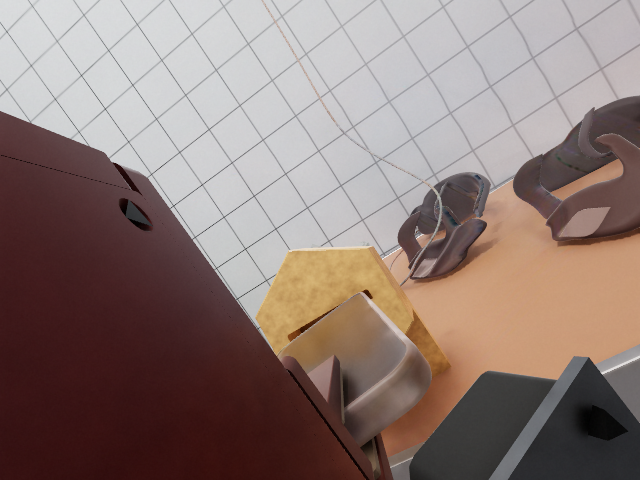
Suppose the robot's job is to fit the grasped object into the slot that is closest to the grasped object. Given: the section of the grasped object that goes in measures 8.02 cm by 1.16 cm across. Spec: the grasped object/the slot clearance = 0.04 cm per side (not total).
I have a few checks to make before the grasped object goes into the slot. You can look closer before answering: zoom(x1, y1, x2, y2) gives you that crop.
zoom(220, 240, 430, 450)
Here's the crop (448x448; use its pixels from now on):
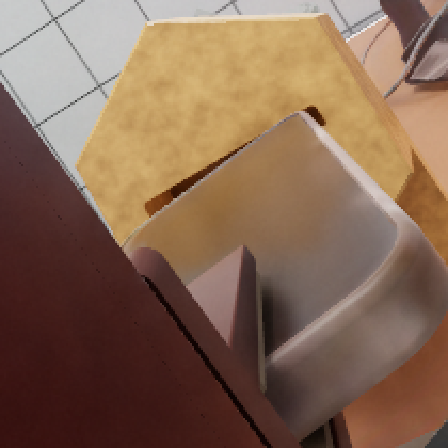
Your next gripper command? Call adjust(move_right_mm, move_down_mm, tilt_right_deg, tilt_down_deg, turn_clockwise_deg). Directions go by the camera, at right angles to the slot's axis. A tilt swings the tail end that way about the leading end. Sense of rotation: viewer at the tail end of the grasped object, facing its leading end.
adjust(0.4, -0.3, -13, 3, 5)
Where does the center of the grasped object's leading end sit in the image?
[220, 183]
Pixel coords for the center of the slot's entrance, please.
[233, 169]
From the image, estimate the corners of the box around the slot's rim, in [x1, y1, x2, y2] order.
[142, 103, 331, 231]
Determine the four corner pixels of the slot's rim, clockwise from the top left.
[142, 204], [314, 103], [331, 131], [158, 231]
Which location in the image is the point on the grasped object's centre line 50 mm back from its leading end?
[219, 221]
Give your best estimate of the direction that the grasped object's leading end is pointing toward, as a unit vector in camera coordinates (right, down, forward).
[0.02, 0.04, 1.00]
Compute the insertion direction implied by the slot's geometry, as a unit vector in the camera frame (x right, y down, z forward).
[0.24, -0.01, 0.97]
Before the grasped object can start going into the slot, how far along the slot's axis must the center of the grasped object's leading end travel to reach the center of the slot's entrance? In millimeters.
Can't tell exactly from this far: probably 10 to 39 mm. A closer look would help.
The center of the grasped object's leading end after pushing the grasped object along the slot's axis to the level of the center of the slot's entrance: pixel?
[232, 170]
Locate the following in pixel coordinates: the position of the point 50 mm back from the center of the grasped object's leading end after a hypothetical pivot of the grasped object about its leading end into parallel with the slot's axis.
[181, 228]
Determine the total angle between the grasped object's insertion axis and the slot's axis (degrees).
13°
